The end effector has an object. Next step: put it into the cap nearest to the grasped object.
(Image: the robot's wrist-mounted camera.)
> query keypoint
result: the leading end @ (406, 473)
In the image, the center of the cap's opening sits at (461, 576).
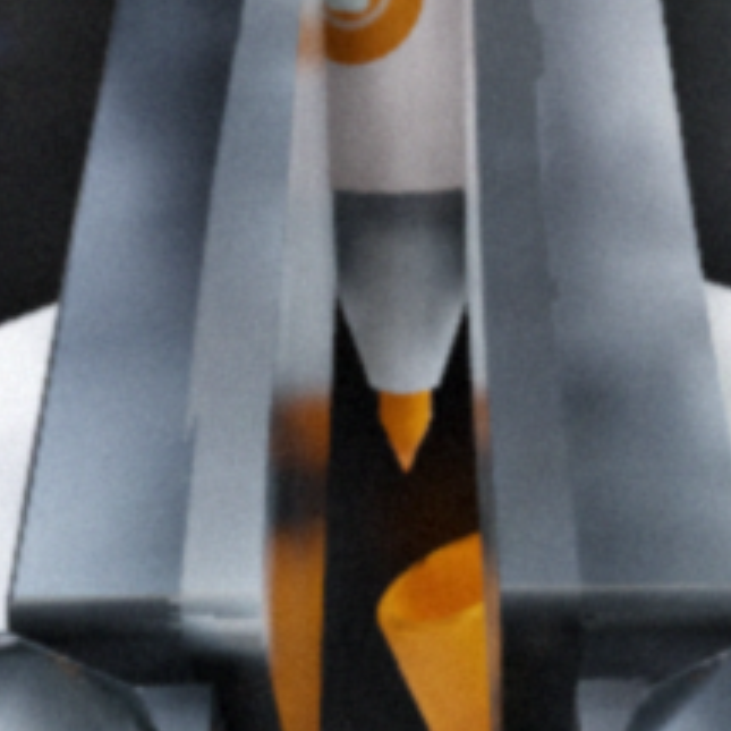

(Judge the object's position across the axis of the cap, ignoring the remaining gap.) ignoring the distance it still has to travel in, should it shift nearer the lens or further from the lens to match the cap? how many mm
further from the lens, 3.3 mm
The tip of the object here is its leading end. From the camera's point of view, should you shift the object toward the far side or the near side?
The far side
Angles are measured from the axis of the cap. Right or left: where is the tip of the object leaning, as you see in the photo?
left
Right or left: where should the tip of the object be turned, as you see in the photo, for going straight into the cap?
right
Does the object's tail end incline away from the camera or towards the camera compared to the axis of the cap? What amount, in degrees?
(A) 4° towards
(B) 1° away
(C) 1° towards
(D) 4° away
A
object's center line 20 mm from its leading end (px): (399, 96)
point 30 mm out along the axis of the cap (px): (232, 84)
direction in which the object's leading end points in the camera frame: [0.02, 0.99, 0.17]
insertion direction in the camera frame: [0.40, 0.90, 0.15]
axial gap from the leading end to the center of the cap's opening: 7.8 mm
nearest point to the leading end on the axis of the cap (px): (403, 452)
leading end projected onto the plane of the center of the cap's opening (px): (465, 602)
